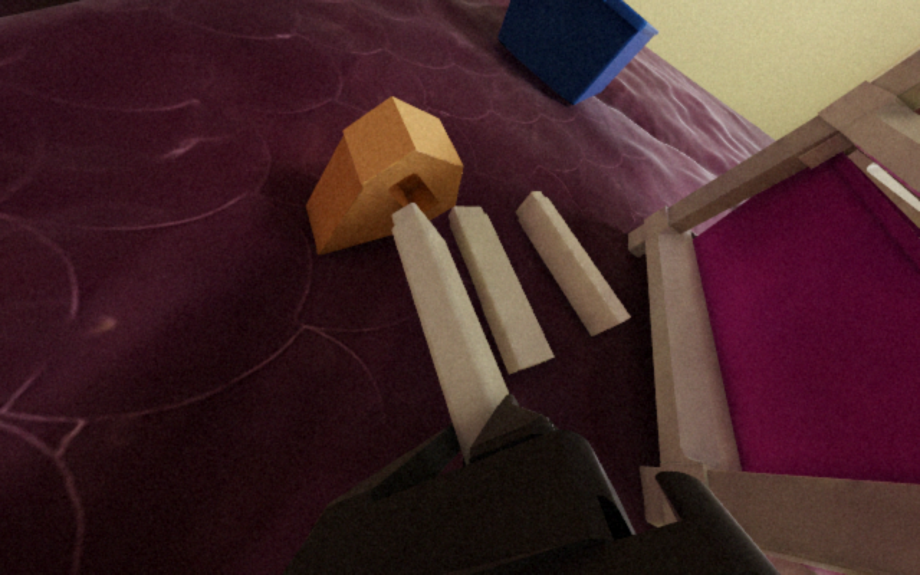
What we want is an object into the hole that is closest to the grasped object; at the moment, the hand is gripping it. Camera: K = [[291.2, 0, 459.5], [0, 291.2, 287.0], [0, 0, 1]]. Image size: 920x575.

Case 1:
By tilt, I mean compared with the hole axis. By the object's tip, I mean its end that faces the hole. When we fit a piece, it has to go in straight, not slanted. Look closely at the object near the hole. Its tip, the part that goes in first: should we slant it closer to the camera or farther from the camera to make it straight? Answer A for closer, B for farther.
A

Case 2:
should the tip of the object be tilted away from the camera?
no

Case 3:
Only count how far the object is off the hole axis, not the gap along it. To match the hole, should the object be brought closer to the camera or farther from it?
Farther

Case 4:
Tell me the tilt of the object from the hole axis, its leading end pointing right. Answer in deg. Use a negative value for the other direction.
+1

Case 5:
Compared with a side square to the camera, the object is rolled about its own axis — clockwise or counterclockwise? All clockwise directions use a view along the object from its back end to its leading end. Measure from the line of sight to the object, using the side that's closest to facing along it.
Counterclockwise

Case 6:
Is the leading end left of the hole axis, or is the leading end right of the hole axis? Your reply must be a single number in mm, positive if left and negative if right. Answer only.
+6.3
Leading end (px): [415, 223]
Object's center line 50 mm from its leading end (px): [440, 289]
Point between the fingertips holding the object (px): [493, 415]
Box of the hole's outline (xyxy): [385, 171, 440, 217]
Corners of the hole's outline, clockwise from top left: [385, 189], [415, 171], [440, 202], [414, 217]
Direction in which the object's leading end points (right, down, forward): [-0.34, -0.82, 0.46]
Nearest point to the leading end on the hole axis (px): [427, 225]
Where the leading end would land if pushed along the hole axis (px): [403, 193]
